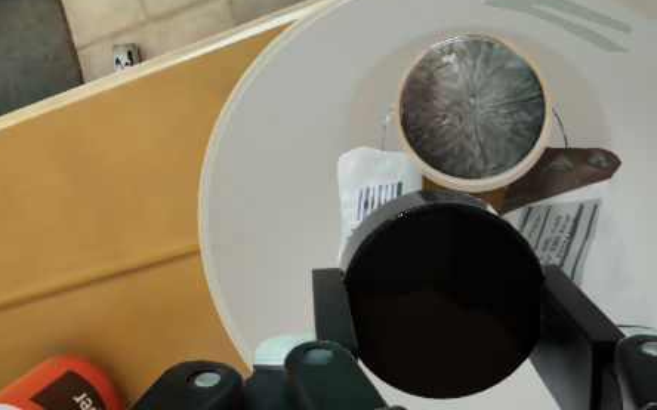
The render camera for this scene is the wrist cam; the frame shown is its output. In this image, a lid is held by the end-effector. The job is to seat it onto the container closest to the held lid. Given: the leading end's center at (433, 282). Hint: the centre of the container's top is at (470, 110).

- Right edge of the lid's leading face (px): (530, 282)
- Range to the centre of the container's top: 20.3 cm
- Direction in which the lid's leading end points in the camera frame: [0.02, -0.14, 0.99]
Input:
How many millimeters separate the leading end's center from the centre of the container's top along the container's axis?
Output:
Hard to tell when looking along the axis: roughly 30 to 51 mm. A side view would help.
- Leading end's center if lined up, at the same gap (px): (472, 131)
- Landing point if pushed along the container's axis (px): (439, 232)
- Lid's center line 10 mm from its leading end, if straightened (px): (431, 298)
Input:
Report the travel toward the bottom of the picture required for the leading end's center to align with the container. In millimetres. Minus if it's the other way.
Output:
-35.6
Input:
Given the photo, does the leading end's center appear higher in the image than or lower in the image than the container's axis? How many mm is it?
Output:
Lower, 35.6 mm
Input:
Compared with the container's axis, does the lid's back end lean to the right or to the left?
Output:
Right
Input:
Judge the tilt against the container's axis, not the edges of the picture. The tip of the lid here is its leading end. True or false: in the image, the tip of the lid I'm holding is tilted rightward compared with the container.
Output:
False
